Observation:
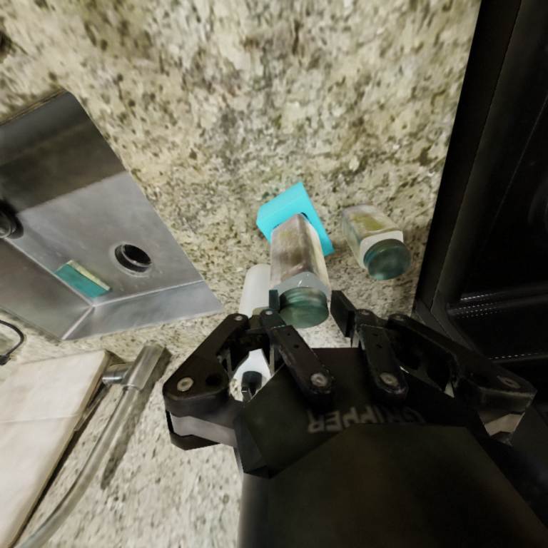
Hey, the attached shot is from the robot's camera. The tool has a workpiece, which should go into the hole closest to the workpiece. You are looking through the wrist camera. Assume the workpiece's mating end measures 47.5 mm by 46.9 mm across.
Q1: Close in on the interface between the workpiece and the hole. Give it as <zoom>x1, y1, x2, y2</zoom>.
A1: <zoom>200, 180, 380, 360</zoom>
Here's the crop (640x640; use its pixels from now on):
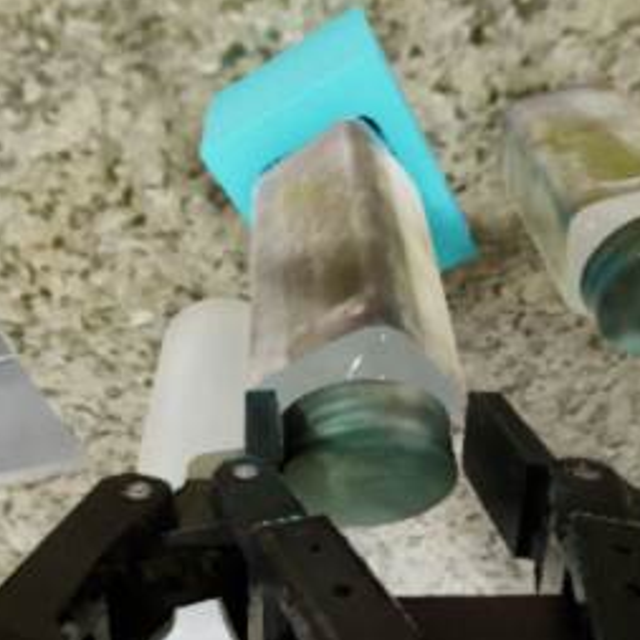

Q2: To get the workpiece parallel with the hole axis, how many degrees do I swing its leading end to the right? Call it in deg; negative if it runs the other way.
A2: +0.1

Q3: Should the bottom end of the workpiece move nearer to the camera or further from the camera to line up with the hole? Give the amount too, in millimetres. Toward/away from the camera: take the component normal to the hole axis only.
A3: 6 mm further

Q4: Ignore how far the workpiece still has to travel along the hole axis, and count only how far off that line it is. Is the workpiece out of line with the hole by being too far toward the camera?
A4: Yes

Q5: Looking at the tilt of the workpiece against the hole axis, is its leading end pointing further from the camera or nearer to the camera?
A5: nearer

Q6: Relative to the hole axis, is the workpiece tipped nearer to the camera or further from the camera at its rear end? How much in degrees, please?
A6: 9.0° further

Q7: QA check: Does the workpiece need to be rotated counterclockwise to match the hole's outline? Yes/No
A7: No

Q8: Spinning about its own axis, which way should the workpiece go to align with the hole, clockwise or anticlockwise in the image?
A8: It should go clockwise.

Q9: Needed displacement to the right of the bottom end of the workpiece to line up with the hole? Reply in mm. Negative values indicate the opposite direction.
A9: +1

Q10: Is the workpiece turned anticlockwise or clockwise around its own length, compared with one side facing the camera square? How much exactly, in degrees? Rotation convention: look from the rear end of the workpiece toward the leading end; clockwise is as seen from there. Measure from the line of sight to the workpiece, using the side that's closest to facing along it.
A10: 28.4° anticlockwise

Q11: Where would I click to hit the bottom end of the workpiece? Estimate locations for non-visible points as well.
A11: (336,188)

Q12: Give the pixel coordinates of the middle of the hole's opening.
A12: (338,195)

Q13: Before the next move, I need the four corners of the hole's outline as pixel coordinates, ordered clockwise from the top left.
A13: (245,176), (369,105), (428,214), (312,272)

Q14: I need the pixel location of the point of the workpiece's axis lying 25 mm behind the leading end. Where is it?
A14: (342,234)

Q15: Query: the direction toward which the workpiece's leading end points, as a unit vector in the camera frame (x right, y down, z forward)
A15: [-0.01, -0.74, 0.67]

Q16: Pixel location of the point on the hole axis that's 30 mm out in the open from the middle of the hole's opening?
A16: (344,239)

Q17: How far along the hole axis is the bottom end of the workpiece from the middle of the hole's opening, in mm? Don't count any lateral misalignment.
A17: 6 mm

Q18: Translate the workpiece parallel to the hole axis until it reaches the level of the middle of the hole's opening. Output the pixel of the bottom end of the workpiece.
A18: (334,180)

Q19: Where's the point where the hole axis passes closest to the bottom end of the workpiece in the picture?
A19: (339,203)
